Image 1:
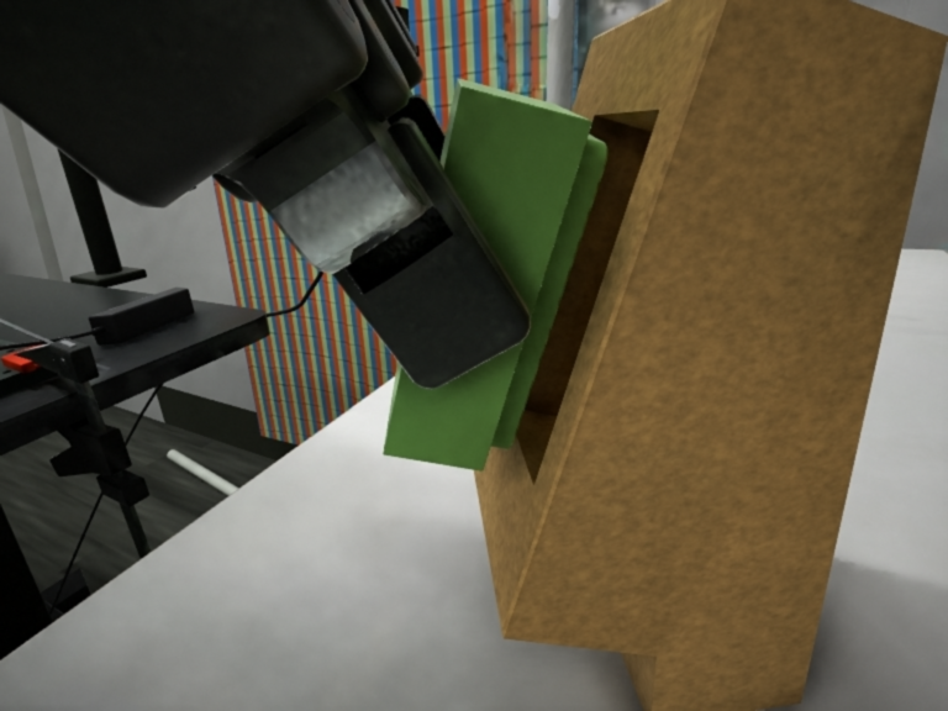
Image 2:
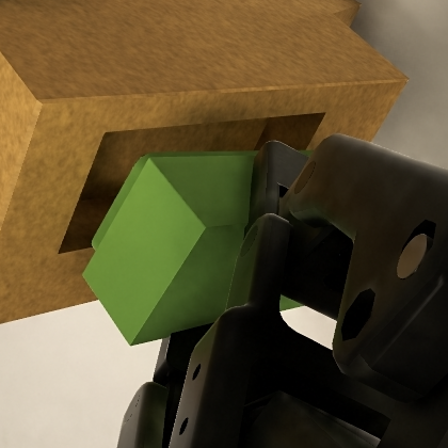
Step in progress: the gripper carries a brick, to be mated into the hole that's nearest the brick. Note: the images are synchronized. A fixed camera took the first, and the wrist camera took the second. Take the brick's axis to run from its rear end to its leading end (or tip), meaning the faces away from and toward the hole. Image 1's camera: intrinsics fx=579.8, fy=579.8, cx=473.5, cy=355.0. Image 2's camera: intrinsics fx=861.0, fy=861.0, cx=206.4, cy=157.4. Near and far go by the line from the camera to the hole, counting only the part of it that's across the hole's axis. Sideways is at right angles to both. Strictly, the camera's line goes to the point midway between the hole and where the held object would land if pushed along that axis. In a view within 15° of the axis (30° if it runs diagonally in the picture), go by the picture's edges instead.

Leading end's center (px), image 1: (542, 293)
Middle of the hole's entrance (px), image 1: (565, 293)
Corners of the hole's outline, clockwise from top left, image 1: (594, 115), (659, 109), (533, 486), (506, 406)
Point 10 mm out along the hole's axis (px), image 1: (514, 281)
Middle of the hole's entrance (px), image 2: (200, 178)
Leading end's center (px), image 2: (211, 194)
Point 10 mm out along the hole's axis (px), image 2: (226, 207)
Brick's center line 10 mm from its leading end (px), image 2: (236, 225)
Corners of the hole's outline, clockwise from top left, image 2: (104, 132), (326, 112), (271, 212), (57, 254)
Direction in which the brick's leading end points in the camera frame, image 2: [-0.56, -0.65, 0.51]
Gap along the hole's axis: 4 mm
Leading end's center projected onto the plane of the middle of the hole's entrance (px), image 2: (202, 184)
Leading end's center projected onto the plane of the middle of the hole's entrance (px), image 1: (560, 297)

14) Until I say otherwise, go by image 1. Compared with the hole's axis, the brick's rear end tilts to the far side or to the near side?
Far side

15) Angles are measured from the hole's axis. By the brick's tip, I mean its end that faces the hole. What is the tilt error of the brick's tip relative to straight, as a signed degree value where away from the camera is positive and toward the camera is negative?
-2°

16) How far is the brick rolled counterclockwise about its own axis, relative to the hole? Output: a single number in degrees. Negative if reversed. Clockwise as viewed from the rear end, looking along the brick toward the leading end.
-7

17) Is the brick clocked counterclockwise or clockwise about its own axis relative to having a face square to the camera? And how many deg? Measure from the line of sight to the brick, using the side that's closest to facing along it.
Clockwise, 19°

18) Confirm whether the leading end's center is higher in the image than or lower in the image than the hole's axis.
Lower

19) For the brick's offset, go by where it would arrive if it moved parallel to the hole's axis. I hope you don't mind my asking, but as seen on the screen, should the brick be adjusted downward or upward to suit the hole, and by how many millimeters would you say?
Upward, 1 mm

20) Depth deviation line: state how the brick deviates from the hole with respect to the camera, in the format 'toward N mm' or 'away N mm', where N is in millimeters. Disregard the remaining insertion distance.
away 2 mm
